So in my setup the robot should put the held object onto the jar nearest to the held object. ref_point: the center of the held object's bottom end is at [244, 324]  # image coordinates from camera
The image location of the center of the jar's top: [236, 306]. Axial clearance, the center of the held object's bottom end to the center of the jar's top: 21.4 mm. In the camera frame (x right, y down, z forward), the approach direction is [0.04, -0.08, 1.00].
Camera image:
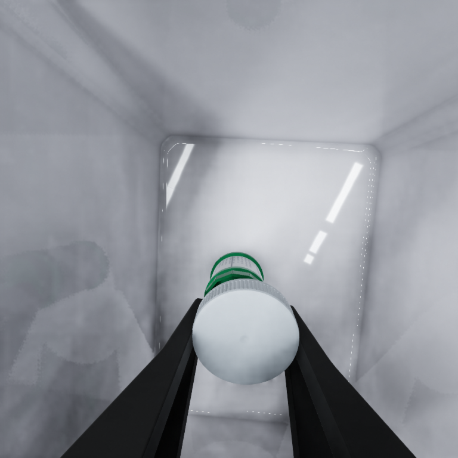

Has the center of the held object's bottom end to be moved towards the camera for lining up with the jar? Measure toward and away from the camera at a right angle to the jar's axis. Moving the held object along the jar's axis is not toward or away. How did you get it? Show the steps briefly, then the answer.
Leading end at [244, 324], jar at [236, 306]
Gap along the axis ≈ 21.4 mm
Pushed straight on, it lands at [243, 303]
Its miss has a component of 3.7 px towards the camera
Scale that way ≈ 1.88 px/mm
Offset = 3.7 / 1.88 = 2.0 mm
=> no
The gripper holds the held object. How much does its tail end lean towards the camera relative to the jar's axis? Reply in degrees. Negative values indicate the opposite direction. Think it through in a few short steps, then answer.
If it were straight, the held object would be seen about 28° from end-on
It's seen about 35° from end-on
Its tail end leans 35 - 28 = 7° away from the camera, so its leading end points towards the camera
=> -7
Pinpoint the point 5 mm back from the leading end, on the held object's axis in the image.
[244, 332]
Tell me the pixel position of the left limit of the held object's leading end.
[195, 324]
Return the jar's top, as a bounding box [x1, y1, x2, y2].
[202, 274, 269, 338]
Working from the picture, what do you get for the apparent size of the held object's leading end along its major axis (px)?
99 px
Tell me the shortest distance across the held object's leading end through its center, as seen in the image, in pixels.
88 px
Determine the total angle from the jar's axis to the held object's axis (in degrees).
6 degrees
